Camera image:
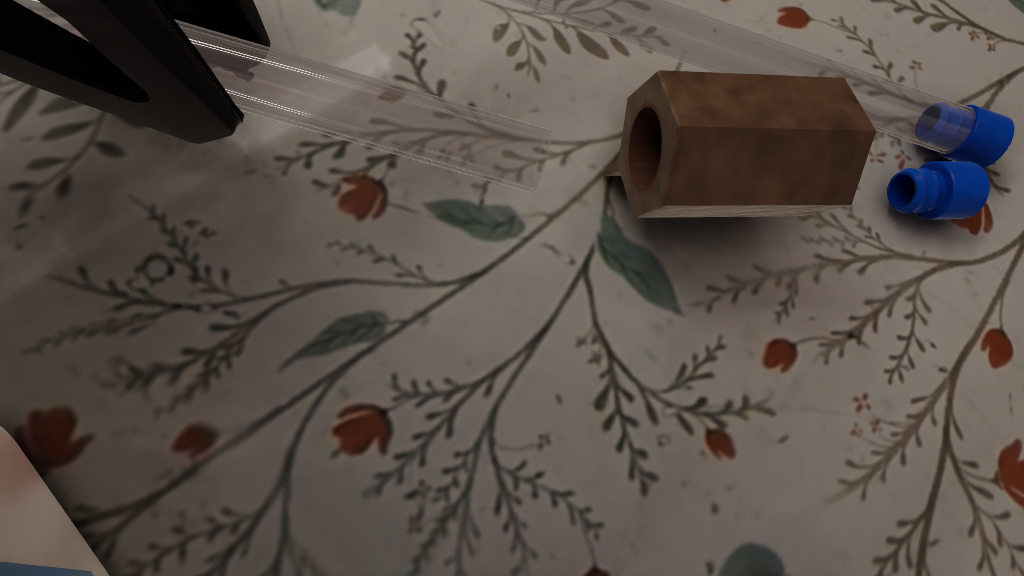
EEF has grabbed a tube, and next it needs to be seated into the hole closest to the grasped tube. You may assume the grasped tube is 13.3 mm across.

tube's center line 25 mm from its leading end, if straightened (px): (419, 160)

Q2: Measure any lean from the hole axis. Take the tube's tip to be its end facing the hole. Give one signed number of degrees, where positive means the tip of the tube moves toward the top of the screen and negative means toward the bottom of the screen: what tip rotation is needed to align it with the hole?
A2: 15

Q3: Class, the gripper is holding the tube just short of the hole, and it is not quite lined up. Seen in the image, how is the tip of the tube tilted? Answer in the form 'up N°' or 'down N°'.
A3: down 15°

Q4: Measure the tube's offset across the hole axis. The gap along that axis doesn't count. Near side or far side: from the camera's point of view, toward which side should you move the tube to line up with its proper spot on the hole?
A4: Near side

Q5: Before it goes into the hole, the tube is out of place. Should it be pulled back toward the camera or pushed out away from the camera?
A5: Pulled back
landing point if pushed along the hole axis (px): (640, 162)
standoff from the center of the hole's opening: 22.0 mm
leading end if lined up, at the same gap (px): (543, 146)
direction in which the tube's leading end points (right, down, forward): [0.96, 0.24, 0.16]
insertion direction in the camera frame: [0.98, -0.03, 0.20]
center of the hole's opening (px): (644, 147)

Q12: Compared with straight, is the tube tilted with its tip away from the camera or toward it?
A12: It's tilted with its tip toward the camera.

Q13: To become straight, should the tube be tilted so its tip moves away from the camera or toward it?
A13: It should be tilted so its tip moves away from the camera.
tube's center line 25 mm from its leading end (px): (422, 127)
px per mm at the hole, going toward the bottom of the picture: 4.9
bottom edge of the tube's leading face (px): (532, 193)
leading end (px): (541, 161)
